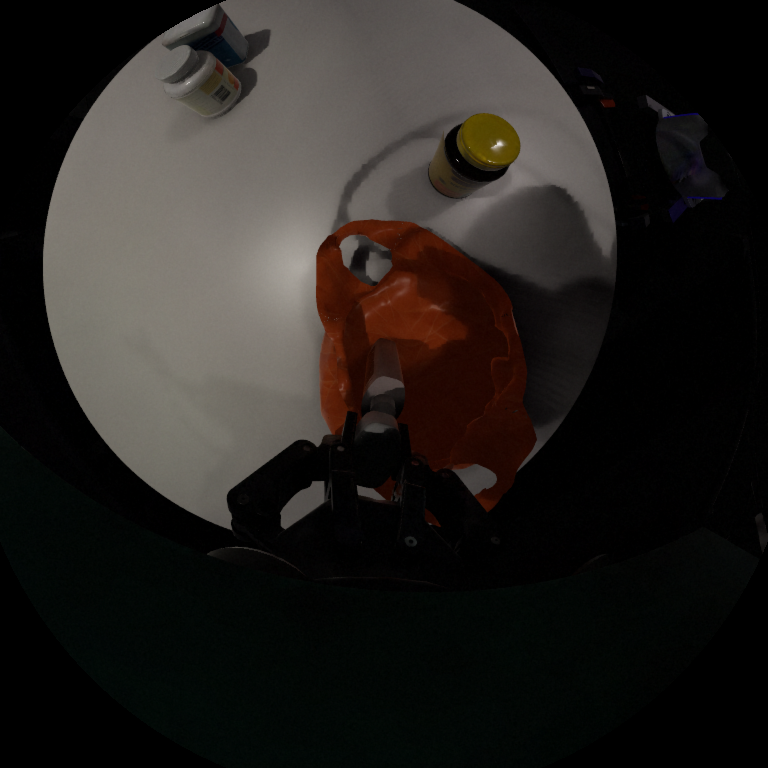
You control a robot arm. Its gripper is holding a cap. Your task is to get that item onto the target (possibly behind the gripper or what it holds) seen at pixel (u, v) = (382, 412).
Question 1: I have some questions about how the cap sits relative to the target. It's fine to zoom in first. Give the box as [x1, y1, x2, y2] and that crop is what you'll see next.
[310, 350, 440, 480]
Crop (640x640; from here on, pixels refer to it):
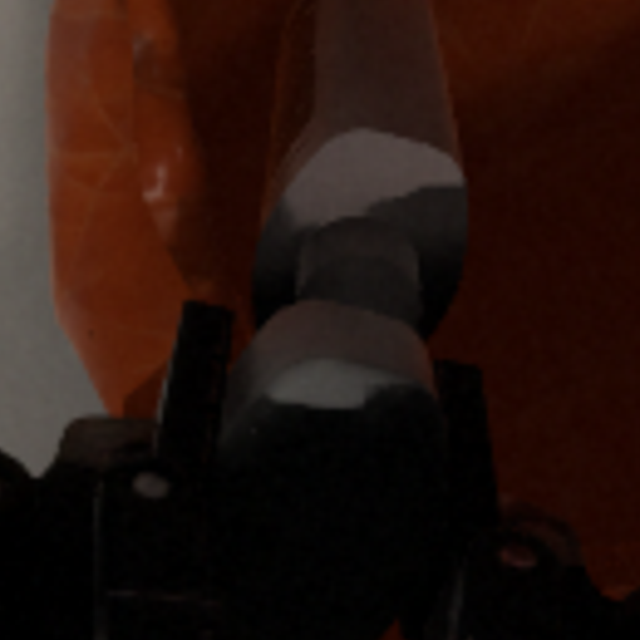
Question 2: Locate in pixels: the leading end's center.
[312, 458]
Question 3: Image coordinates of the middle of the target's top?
[359, 309]
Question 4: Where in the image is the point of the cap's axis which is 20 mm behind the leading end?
[317, 530]
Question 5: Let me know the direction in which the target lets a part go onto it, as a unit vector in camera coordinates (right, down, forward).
[-0.01, -0.44, 0.90]
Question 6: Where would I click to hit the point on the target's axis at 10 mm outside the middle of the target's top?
[359, 347]
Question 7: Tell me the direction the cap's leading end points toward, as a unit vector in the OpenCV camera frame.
[-0.07, -0.25, 0.96]
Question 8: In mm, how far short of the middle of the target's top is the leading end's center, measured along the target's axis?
21.0 mm
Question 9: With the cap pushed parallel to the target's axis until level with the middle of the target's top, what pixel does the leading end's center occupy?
[314, 371]
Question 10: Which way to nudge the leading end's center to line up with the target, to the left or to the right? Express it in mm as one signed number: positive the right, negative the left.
+6.5
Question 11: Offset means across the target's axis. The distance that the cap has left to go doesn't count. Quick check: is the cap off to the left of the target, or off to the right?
It's off to the left.
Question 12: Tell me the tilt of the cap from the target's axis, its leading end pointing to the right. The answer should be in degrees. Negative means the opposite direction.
-3
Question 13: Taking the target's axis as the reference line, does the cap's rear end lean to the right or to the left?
Right
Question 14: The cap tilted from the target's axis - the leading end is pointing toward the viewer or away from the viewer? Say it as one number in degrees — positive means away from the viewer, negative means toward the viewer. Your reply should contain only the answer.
+11
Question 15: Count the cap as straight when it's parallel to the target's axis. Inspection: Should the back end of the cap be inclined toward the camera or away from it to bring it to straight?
The back end should be inclined 11° away from the camera.
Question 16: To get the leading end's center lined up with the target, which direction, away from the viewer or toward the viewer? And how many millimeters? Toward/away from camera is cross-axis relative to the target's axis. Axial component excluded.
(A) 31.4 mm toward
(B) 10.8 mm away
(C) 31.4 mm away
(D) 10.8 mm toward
D
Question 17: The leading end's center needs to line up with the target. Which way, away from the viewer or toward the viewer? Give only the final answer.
Toward
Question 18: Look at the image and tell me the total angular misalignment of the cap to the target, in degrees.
12°
